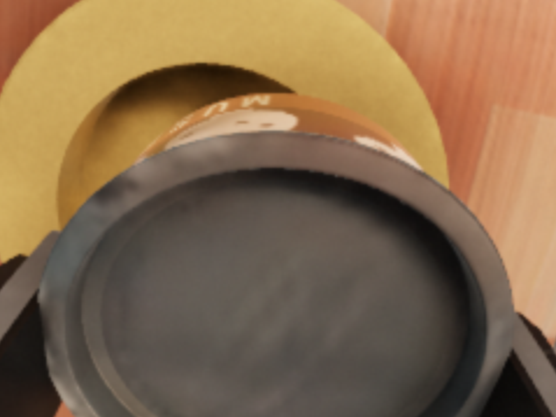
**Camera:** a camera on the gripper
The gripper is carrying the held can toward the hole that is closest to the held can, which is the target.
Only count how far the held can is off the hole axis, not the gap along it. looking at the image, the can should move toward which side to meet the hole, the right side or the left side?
the left side
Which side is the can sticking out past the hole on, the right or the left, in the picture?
right
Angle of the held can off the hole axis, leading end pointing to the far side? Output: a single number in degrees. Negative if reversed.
-3.0
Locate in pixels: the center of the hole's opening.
(204, 221)
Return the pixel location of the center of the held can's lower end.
(275, 257)
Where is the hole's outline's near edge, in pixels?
(227, 64)
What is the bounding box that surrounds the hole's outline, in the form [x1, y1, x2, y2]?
[56, 63, 362, 348]
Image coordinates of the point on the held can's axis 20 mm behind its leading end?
(274, 324)
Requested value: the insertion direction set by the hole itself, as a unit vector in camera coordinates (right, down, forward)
[-0.03, -0.38, 0.93]
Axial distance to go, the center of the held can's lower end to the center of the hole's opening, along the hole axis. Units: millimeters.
15 mm
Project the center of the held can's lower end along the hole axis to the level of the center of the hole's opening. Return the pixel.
(276, 224)
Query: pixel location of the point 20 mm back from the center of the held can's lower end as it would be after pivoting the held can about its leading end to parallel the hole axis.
(275, 318)
